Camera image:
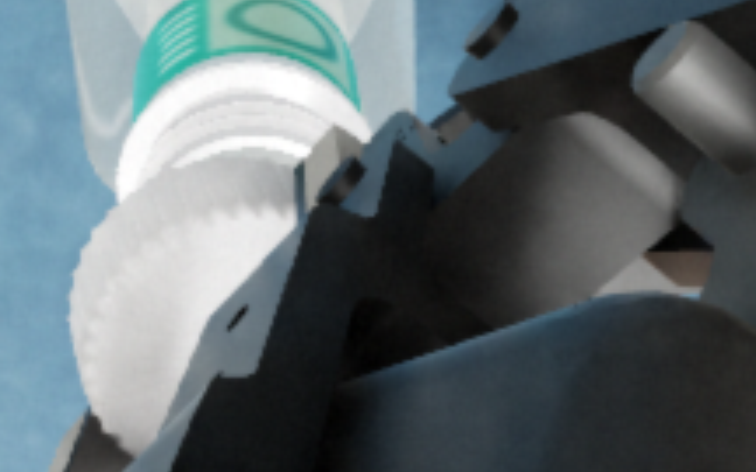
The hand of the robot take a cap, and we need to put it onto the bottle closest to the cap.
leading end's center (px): (223, 296)
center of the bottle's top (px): (252, 238)
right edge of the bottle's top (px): (367, 235)
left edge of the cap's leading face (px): (67, 314)
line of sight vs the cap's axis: 30 deg
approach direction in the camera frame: [0.00, -0.47, 0.88]
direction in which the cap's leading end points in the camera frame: [-0.19, -0.41, 0.89]
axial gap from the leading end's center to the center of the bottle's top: 22.1 mm
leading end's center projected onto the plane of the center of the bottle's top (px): (222, 207)
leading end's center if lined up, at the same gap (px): (256, 330)

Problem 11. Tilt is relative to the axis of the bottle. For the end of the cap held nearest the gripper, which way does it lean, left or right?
right

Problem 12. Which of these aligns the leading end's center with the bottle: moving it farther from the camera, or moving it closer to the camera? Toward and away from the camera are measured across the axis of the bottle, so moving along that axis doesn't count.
farther

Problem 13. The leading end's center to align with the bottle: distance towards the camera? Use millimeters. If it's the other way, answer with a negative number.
-4.9

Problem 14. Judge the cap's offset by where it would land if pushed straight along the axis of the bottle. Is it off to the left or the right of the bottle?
left

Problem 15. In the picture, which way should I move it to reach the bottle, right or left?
right

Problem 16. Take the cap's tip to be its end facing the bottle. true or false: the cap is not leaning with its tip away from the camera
false
